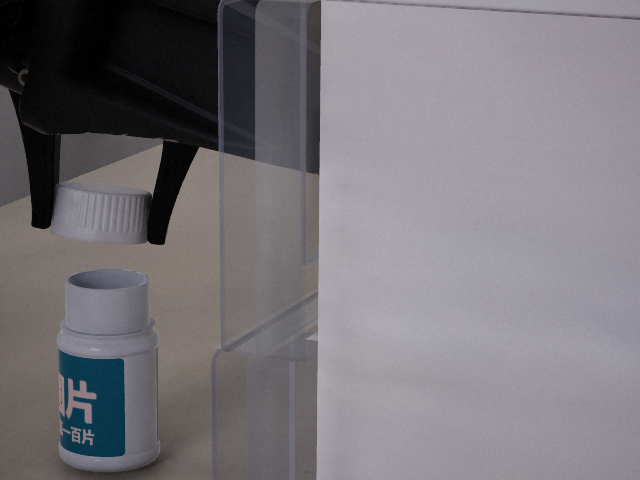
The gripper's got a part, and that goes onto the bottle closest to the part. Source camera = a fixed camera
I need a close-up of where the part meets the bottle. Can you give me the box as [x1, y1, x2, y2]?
[20, 140, 200, 320]
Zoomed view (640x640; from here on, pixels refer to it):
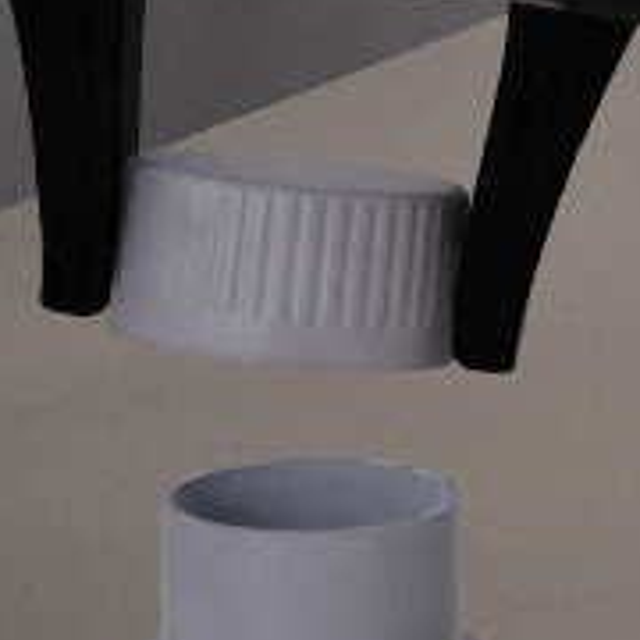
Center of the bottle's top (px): [309, 495]
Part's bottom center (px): [281, 344]
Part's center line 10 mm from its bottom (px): [290, 248]
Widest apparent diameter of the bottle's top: 298 px
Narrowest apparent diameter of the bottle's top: 75 px
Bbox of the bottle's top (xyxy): [160, 458, 458, 533]
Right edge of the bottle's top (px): [460, 492]
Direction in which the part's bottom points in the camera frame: [-0.11, 0.99, 0.11]
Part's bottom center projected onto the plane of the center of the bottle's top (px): [283, 488]
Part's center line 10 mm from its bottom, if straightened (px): [280, 250]
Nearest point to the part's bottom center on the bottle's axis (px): [307, 350]

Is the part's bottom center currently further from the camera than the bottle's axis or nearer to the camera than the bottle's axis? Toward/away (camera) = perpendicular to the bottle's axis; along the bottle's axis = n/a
Further

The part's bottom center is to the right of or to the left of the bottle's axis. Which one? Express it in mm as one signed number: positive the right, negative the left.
-2.7

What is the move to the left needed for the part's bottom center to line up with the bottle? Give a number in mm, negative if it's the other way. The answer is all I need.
-2.7

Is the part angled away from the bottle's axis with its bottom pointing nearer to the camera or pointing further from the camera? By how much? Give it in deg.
6° nearer

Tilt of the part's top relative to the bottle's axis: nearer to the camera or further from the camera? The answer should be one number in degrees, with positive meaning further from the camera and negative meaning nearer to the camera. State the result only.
6

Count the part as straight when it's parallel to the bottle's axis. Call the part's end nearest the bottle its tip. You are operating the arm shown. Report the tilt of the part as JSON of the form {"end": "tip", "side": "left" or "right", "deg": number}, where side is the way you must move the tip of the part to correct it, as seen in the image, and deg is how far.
{"end": "tip", "side": "right", "deg": 6}

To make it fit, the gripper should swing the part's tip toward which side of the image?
Right
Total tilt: 9°
